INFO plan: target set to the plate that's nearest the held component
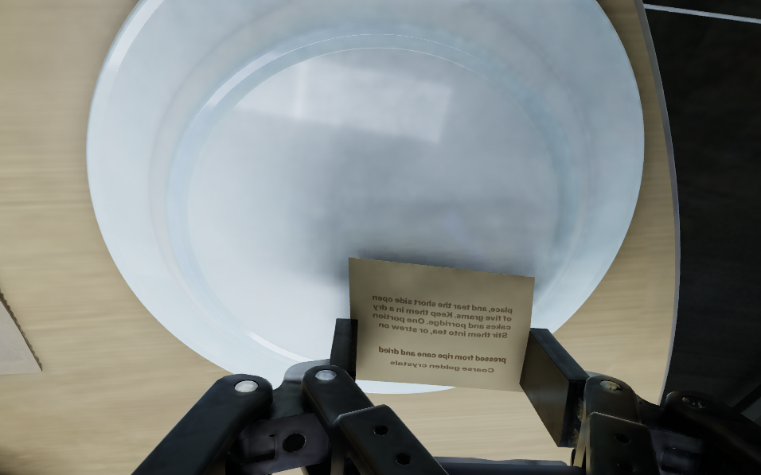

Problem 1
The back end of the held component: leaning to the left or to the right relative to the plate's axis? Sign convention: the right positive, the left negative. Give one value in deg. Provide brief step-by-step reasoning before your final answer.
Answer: Leading end at (436, 326)
10 mm back along its center line: (440, 342)
If it were straight, that would be at (441, 347)
The difference has a component of 0.8 px to the left
At about 3.1 px/mm, that's 0.8 / 3.1 = 0.3 mm
Its back end leans asin(0.3 / 10) = 2° that way, so its leading end points to the right
Answer: -2
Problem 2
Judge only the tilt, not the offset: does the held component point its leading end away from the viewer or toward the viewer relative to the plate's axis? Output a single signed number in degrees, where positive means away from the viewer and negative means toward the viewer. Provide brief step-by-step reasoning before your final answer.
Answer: Leading end at (436, 326)
10 mm back along its center line: (440, 342)
If it were straight, that would be at (441, 347)
The difference has a component of 4.8 px toward the viewer
At about 2.22 px/mm, that's 4.8 / 2.22 = 2.2 mm
Its back end leans asin(2.2 / 10) = 13° that way, so its leading end points away from the viewer
Answer: 13
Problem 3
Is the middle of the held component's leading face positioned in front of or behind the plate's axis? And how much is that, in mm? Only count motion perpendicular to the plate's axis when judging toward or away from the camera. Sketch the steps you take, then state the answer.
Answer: Leading end at (436, 326), plate at (376, 239)
Gap along the axis ≈ 17.0 mm
Pushed straight on, it lands at (429, 295)
Its miss has a component of 64.3 px away from the viewer
Scale that way ≈ 2.29 px/mm
Offset = 64.3 / 2.29 = 28.1 mm
Answer: Behind, 28.1 mm
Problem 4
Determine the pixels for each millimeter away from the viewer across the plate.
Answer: 2.5
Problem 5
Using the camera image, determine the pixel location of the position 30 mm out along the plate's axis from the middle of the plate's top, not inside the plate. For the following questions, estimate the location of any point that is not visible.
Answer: (382, 294)
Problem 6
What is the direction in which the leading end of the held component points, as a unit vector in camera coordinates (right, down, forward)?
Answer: [-0.01, -0.37, 0.93]
